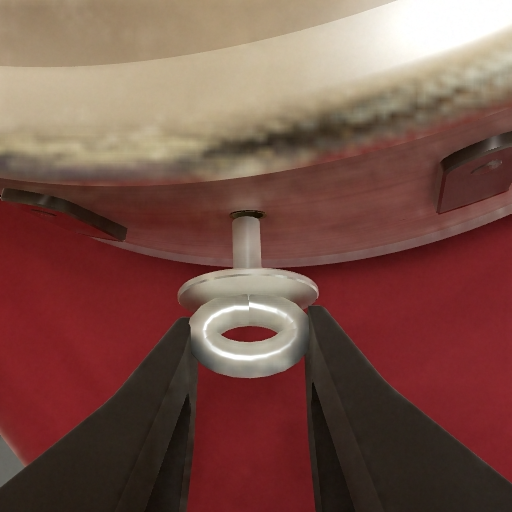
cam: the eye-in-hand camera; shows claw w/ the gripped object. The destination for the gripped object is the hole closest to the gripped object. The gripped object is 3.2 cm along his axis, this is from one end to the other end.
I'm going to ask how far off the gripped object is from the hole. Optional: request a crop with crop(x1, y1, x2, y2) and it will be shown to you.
crop(160, 140, 370, 350)
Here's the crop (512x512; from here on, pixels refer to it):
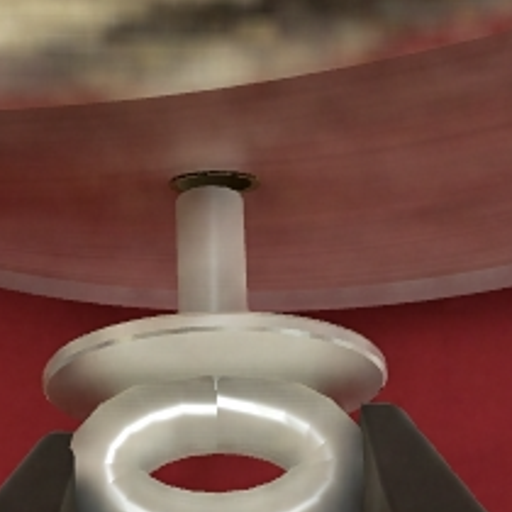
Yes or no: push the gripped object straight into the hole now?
No. Tilt the gripped object's rear end 13° away from the viewer, pivoting on its leading end. Shift the gripped object 3.7 mm away from the viewer. Then guide it straight in.
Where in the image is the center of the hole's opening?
(214, 186)
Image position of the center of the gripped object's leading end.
(209, 200)
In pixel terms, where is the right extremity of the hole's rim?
(251, 185)
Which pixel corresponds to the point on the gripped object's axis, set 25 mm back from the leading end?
(218, 493)
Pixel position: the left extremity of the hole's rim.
(178, 187)
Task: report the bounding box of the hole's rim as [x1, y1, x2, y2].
[178, 177, 251, 194]
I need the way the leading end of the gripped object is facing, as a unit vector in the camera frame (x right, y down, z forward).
[-0.04, -0.92, 0.38]
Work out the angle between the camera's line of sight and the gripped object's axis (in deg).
64°
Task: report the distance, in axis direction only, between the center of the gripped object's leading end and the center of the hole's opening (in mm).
2.2 mm
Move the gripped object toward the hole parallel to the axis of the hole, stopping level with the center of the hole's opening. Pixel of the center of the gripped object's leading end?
(208, 175)
